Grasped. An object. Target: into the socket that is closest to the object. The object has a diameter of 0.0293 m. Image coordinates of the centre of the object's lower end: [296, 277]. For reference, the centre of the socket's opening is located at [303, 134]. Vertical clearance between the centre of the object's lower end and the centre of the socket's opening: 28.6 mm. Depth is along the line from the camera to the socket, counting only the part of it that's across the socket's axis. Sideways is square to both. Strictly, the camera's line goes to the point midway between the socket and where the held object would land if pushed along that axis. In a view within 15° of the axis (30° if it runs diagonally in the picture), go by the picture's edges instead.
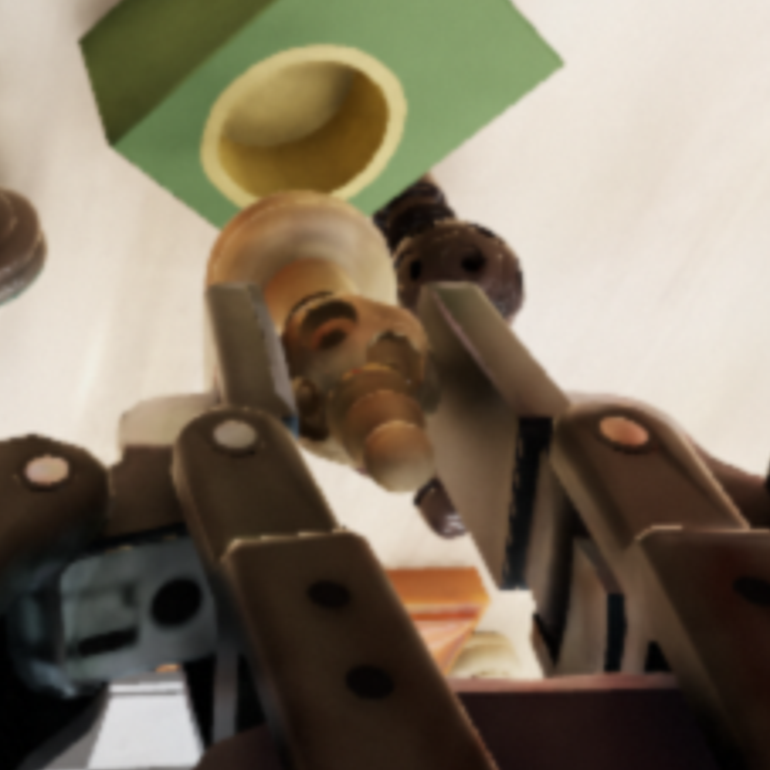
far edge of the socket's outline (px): [330, 193]
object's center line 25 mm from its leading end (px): [327, 335]
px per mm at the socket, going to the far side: 4.4
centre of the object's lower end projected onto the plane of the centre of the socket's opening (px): [250, 170]
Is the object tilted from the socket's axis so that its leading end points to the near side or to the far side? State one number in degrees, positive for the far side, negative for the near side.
25
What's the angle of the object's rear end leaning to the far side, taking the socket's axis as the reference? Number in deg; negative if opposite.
-25
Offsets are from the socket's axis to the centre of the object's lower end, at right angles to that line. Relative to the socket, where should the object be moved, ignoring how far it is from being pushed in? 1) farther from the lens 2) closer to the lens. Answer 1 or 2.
2
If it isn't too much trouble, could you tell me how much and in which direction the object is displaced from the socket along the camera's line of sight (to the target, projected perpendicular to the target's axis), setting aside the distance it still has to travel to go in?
2.3 mm away from the camera
